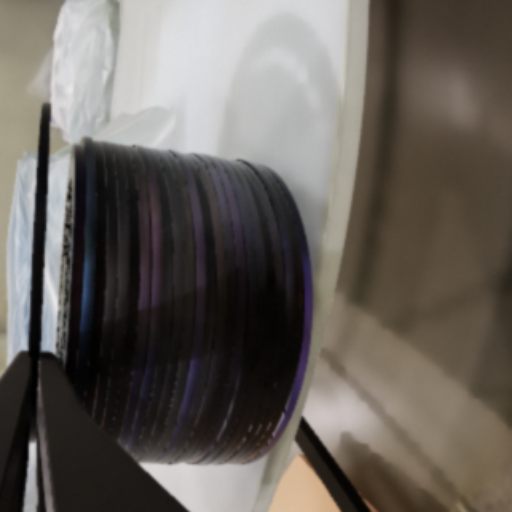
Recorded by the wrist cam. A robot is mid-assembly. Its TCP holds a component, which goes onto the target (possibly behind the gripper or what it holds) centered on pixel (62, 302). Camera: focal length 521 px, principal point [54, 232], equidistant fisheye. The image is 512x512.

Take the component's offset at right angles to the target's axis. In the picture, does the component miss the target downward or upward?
It misses upward in the picture.
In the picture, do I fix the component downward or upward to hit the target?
Fix it downward in the picture.
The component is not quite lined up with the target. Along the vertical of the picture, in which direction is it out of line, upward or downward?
Upward
